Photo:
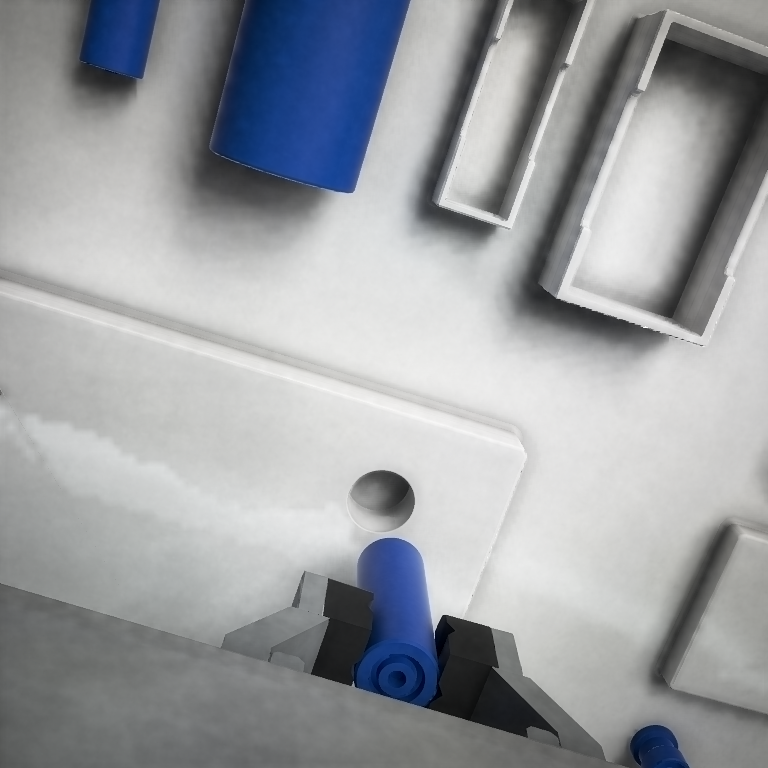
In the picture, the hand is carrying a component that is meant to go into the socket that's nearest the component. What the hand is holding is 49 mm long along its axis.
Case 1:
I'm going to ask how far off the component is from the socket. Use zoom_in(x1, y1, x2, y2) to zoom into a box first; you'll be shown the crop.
zoom_in(220, 370, 540, 690)
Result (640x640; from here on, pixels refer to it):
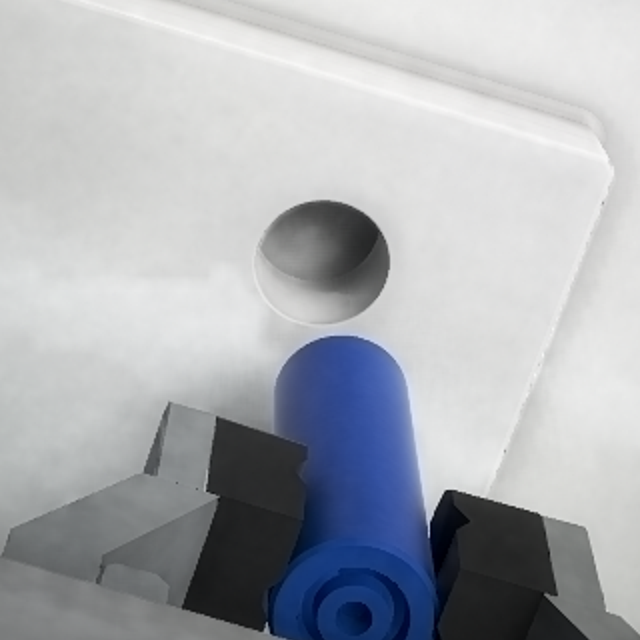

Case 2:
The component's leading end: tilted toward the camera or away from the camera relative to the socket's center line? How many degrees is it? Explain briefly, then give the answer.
If it were straight, the component would be seen about 28° from end-on
It's seen about 24° from end-on
Its rear end leans 28 - 24 = 4° toward the camera, so its leading end points away from the camera
=> 4° away

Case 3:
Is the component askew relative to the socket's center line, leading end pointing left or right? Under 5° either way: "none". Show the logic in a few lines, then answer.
Leading end at (341, 396)
30 mm back along its center line: (347, 518)
If it were straight, that would be at (357, 533)
The difference has a component of 8.2 px left
At about 9.66 px/mm, that's 8.2 / 9.66 = 0.8 mm
Its rear end leans asin(0.8 / 30) = 2° that way, so its leading end points right
=> none

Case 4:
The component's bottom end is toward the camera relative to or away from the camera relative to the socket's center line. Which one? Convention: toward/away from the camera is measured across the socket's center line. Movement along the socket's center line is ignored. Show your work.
Leading end at (341, 396), socket at (322, 264)
Gap along the axis ≈ 15.2 mm
Pushed straight in, it lands at (334, 340)
Its miss has a component of 76.9 px away from the camera
Scale that way ≈ 7.25 px/mm
Offset = 76.9 / 7.25 = 10.6 mm
=> Away

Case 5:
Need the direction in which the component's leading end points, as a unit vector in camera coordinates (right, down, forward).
[-0.02, -0.23, 0.97]

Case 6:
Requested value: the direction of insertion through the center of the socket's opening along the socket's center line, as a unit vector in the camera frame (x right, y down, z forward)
[-0.05, -0.28, 0.96]
